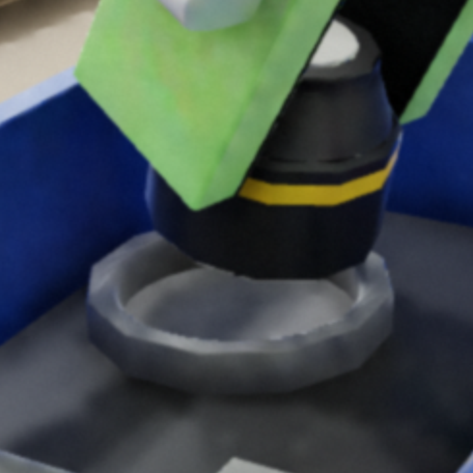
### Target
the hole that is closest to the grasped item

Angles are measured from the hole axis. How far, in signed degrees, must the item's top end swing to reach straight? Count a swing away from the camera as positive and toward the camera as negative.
+8°
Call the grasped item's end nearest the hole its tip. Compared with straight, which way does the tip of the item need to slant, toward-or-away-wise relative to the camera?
Toward the camera
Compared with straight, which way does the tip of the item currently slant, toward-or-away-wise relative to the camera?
Away from the camera
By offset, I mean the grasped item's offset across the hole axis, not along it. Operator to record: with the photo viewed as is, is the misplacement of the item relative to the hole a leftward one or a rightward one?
Rightward
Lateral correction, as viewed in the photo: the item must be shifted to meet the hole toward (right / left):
Left
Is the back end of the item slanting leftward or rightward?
It slants rightward.
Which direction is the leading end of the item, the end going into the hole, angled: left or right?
left
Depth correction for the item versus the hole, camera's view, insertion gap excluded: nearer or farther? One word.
farther
